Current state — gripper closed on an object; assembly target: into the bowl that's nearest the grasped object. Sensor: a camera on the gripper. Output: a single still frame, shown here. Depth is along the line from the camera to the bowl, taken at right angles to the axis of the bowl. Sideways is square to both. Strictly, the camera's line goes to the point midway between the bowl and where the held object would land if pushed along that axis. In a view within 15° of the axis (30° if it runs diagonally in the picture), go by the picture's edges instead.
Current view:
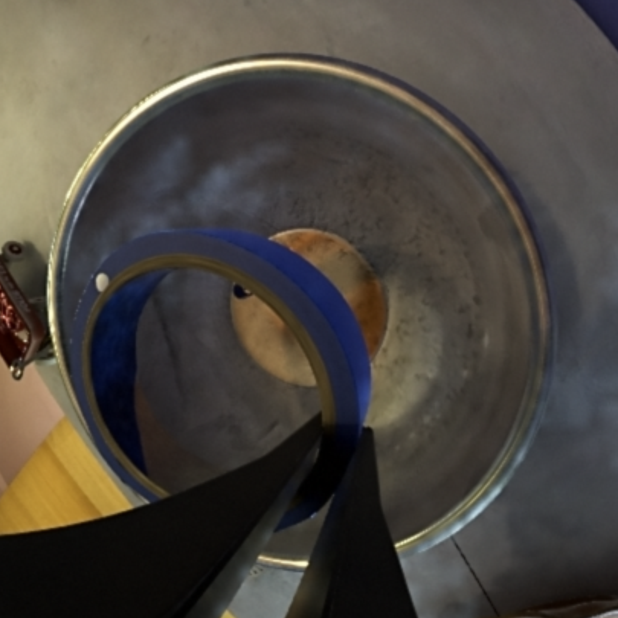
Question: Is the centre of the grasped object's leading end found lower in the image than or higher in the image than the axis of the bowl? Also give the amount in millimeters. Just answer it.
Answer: Lower, 0.1 mm
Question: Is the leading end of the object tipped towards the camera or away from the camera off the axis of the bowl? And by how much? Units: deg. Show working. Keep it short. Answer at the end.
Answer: Leading end at [223, 376]
20 mm back along its center line: [192, 400]
If it were straight, that would be at [192, 401]
The difference has a component of 0.4 px towards the camera
At about 2.62 px/mm, that's 0.4 / 2.62 = 0.2 mm
Its tail end leans asin(0.2 / 20) = 1° that way, so its leading end points away from the camera
=> Away, 1 degree
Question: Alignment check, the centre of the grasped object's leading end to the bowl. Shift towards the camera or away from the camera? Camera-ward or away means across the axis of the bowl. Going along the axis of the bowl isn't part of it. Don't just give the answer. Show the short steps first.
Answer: Leading end at [223, 376], bowl at [245, 359]
Gap along the axis ≈ 5.2 mm
Pushed straight in, it lands at [230, 371]
Its miss has a component of 18.7 px away from the camera
Scale that way ≈ 2.52 px/mm
Offset = 18.7 / 2.52 = 7.4 mm
=> Towards
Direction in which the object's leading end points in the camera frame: [0.36, -0.31, 0.88]
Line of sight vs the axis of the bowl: 31 degrees
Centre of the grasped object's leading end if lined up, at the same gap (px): [238, 364]
